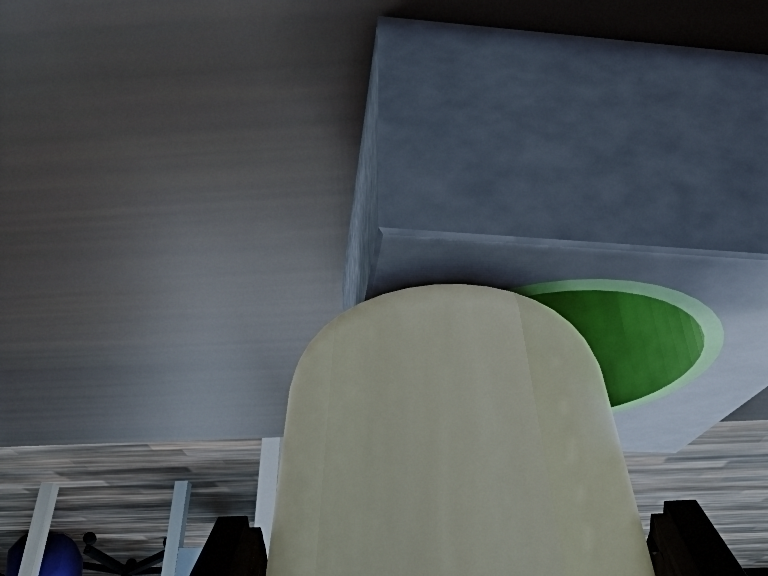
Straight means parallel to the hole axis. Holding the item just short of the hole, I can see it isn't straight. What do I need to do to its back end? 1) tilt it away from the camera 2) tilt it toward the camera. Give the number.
1
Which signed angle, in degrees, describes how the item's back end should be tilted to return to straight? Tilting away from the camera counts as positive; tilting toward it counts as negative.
+13°
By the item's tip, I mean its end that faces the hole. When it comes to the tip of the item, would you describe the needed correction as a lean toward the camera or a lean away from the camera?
Toward
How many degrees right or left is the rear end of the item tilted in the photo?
2° right.
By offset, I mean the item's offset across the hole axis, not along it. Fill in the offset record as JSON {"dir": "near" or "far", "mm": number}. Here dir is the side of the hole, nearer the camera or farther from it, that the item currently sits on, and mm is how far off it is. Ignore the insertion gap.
{"dir": "near", "mm": 12.0}
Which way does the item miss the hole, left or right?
left
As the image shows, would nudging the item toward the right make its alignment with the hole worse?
No
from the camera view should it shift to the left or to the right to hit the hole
to the right
